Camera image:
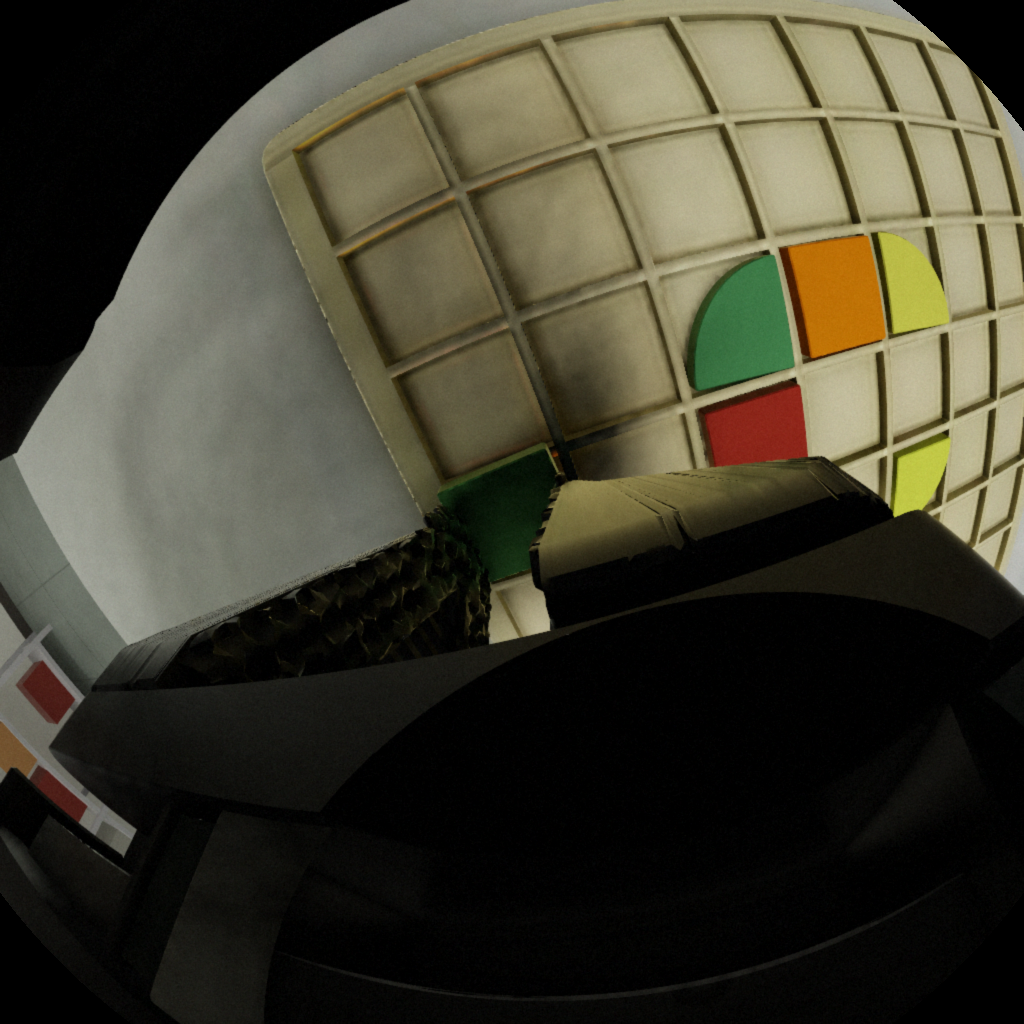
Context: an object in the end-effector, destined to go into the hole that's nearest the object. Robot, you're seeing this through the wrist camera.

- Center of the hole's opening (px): (522, 525)
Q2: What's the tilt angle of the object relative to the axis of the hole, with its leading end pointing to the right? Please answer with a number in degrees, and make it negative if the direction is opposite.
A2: 1
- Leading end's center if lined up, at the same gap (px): (522, 528)
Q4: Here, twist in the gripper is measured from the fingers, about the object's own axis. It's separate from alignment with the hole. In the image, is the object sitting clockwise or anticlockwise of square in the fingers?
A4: anticlockwise
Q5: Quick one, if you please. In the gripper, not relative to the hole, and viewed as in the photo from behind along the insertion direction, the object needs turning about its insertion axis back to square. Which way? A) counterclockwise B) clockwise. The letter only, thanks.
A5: B
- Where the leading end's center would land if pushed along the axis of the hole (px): (515, 509)
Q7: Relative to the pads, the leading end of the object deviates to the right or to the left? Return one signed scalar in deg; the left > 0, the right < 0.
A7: 0
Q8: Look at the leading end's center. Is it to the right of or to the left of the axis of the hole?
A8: Left
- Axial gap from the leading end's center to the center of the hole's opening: 1.4 mm
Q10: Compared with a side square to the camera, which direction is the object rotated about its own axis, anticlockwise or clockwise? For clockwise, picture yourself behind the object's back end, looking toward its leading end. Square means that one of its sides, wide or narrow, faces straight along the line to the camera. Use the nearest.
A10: Anticlockwise
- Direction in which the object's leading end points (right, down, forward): [0.05, -0.46, 0.88]
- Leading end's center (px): (515, 511)
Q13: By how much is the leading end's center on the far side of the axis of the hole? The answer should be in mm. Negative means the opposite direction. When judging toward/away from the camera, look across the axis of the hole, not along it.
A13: -4.3
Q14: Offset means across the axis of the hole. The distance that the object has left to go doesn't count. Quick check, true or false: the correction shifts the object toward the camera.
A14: False
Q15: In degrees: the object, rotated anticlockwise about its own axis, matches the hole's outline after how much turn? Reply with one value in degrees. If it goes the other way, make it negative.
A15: -4
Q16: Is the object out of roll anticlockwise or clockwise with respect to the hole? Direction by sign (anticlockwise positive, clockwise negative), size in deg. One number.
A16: 4
